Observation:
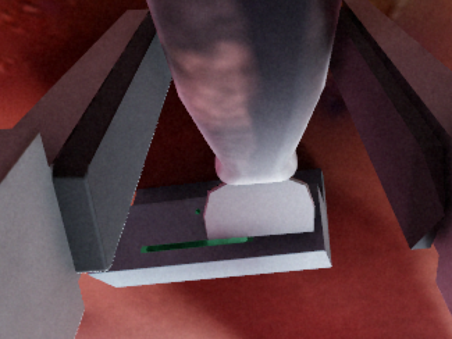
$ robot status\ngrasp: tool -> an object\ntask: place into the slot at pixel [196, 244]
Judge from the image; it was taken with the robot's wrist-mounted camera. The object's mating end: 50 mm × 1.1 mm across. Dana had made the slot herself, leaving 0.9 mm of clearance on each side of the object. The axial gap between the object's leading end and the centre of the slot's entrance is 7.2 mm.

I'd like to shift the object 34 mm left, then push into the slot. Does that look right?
No. Tilt the object's back end 11.7° left and 3.8° up in the image, pivoting on its leading end. Then make that move, and guide it straight in.
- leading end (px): x=260, y=234
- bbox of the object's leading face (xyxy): [206, 229, 314, 239]
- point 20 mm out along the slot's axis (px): x=181, y=231
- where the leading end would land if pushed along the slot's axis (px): x=264, y=239
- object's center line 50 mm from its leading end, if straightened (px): x=232, y=196
